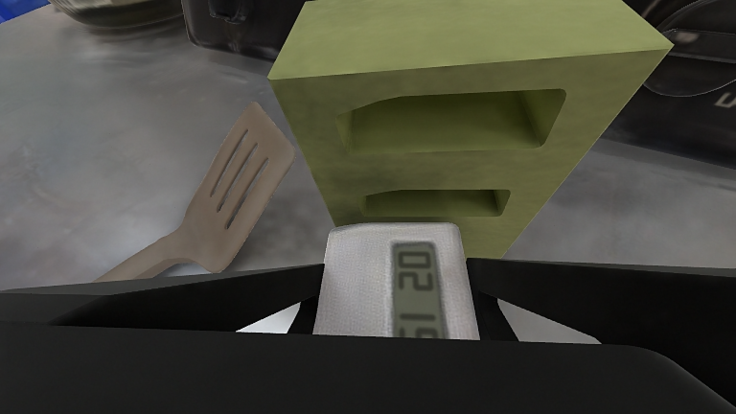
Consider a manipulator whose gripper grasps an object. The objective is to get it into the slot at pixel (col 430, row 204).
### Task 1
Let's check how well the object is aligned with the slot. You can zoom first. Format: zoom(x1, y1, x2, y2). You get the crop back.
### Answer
zoom(190, 44, 560, 414)
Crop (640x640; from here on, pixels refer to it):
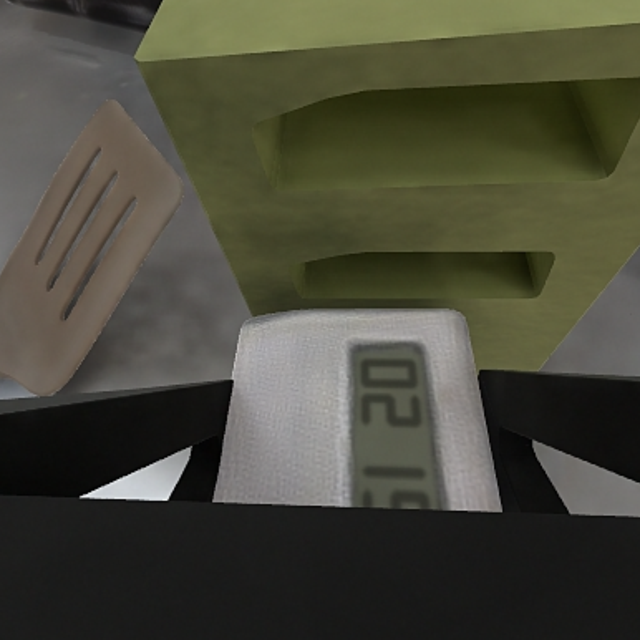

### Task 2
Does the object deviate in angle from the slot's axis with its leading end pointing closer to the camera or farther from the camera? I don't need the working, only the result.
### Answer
Farther

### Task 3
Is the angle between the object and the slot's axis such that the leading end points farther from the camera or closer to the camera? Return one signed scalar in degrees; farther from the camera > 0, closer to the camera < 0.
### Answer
+4

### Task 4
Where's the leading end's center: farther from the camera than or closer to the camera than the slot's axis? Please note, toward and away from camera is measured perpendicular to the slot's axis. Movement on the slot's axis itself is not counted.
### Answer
Farther

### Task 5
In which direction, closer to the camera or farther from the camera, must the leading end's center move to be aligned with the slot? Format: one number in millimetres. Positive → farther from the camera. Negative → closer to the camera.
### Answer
-14.9
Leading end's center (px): (351, 324)
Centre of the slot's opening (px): (415, 276)
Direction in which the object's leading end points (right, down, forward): [0.06, -0.79, 0.61]
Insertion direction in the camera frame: [0.07, -0.84, 0.55]
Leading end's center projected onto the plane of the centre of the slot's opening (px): (352, 311)
